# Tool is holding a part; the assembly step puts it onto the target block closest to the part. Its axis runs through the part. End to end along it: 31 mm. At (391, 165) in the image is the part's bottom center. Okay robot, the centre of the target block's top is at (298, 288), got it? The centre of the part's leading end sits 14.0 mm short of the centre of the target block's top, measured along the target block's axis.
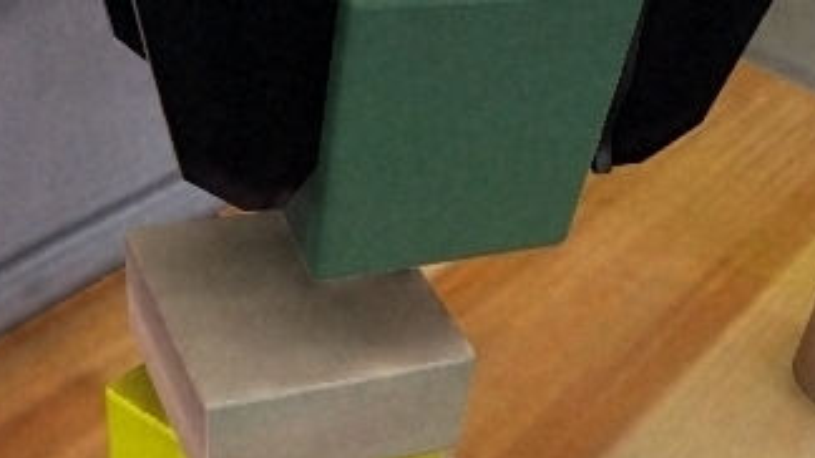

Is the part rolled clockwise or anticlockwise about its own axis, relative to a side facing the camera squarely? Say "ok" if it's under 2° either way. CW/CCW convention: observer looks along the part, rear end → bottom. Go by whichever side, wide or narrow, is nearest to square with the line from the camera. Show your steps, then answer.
Across its bottom, its midline runs from (261, 180) to (510, 151)
Square to the camera, that would run from (257, 138) to (521, 191)
So it's rolled about 27° anticlockwise
Answer: anticlockwise
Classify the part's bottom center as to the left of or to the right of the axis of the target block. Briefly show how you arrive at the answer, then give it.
Bottom at (391, 165), target block at (298, 288)
Gap along the axis ≈ 14.0 mm
Pushed straight on, it lands at (378, 274)
Its miss has a component of 79.0 px to the right
Scale that way ≈ 9.43 px/mm
Offset = 79.0 / 9.43 = 8.4 mm
Answer: right
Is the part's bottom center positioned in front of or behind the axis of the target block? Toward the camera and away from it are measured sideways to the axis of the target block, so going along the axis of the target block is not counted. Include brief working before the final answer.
Bottom at (391, 165), target block at (298, 288)
Gap along the axis ≈ 14.0 mm
Pushed straight on, it lands at (378, 274)
Its miss has a component of 22.6 px away from the viewer
Scale that way ≈ 5.66 px/mm
Offset = 22.6 / 5.66 = 4.0 mm
Answer: behind
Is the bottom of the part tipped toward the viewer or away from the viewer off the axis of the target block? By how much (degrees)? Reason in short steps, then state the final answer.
If it were straight, the part would be seen about 58° from end-on
It's seen about 51° from end-on
Its rear end leans 58 - 51 = 7° toward the viewer, so its bottom points away from the viewer
Answer: 7° away
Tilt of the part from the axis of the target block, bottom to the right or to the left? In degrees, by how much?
2° left
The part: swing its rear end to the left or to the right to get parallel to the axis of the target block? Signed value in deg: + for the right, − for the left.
-2
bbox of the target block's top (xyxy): [120, 194, 481, 407]
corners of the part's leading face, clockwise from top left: (216, 83), (456, 64), (569, 249), (311, 289)
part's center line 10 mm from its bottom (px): (404, 85)
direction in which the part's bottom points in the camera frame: [-0.23, 0.61, 0.76]
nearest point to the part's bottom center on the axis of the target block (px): (305, 176)
